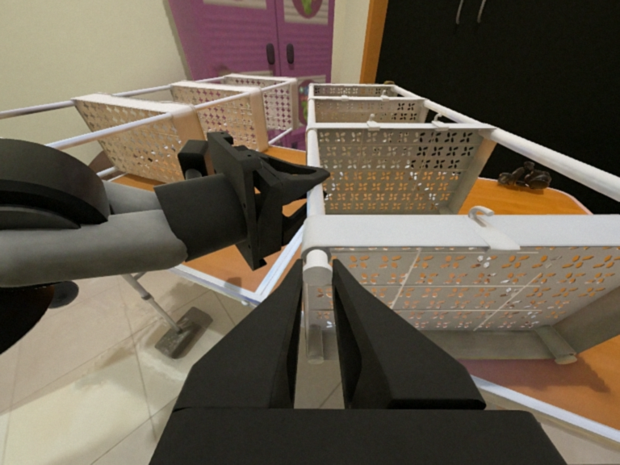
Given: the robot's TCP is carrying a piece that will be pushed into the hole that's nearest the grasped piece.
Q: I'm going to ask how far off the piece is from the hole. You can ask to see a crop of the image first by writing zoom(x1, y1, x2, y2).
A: zoom(270, 190, 370, 290)
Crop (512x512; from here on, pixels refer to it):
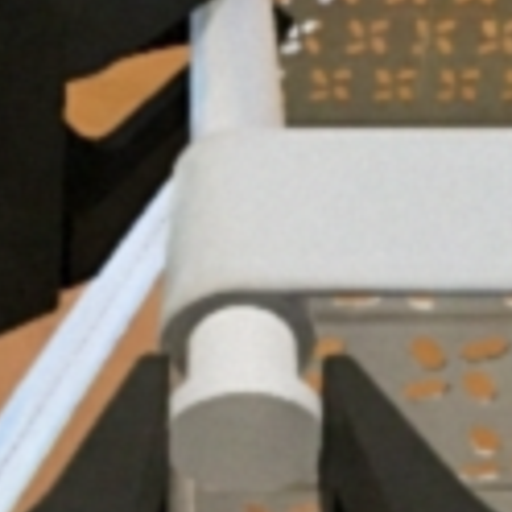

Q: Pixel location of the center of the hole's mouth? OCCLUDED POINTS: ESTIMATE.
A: x=241, y=347

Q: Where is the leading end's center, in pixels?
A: x=241, y=340

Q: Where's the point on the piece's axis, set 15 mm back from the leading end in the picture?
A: x=244, y=439

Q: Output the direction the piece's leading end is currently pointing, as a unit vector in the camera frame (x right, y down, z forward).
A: [0.00, -0.65, 0.76]

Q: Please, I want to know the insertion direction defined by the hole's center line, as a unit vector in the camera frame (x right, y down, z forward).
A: [0.00, -0.66, 0.75]

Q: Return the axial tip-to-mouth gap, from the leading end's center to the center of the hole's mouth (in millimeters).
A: 1 mm

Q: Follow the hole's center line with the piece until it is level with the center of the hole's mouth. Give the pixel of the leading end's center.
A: x=241, y=336

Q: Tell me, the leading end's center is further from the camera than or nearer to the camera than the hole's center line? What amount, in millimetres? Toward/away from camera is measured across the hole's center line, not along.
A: nearer, 2 mm
